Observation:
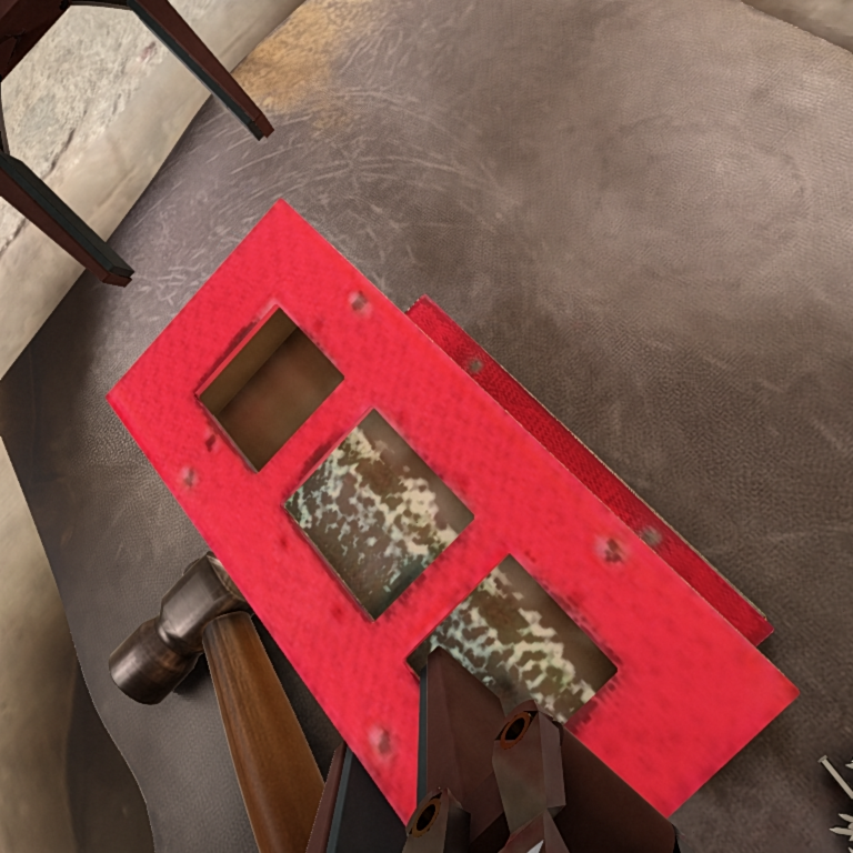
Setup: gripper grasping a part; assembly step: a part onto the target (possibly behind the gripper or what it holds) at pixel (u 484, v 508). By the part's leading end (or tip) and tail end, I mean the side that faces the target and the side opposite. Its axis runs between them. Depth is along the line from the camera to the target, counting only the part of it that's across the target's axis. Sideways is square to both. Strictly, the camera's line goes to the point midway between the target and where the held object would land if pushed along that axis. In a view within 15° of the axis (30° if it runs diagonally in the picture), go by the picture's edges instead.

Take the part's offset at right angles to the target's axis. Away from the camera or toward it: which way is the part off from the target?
toward
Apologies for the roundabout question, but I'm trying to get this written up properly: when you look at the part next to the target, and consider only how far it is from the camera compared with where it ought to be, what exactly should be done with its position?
Move it farther from the camera
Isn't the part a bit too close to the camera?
Yes
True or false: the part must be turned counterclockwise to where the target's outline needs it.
False
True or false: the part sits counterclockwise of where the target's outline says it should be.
True.
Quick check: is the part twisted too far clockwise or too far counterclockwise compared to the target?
counterclockwise
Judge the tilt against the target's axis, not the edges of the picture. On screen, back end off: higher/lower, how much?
Lower, 4°
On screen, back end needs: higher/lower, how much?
Higher, 4°
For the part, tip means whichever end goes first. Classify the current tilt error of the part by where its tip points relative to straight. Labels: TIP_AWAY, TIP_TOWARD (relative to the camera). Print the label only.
TIP_AWAY
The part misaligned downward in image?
Yes
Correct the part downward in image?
No
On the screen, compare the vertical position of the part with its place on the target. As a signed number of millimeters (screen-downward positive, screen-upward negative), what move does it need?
-14.2 mm
